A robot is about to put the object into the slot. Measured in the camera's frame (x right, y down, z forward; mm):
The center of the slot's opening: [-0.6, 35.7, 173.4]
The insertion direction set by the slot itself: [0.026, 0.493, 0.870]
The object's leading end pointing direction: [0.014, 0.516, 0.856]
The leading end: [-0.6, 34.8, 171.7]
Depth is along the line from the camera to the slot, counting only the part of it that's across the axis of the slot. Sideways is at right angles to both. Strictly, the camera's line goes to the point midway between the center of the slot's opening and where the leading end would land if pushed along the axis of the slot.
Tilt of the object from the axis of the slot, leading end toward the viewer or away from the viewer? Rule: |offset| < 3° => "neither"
neither

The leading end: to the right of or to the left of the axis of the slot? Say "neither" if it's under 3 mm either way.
neither

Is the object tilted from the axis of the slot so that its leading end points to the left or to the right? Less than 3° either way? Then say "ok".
ok
